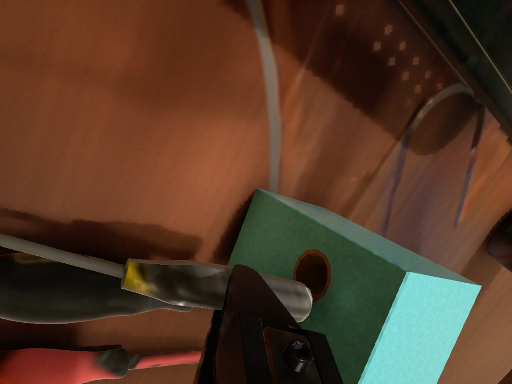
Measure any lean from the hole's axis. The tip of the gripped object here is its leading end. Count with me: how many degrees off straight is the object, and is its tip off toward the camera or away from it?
12.0 degrees, toward the camera.
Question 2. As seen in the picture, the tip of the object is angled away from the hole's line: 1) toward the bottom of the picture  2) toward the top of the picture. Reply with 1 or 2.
1
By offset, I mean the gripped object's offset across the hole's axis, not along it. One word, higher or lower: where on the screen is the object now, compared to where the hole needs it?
lower
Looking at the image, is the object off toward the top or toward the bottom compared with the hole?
It's off toward the bottom of the image.
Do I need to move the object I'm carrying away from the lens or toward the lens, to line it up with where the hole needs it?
I need to move it away from the lens.
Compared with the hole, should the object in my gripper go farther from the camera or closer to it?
It should go farther from the camera.
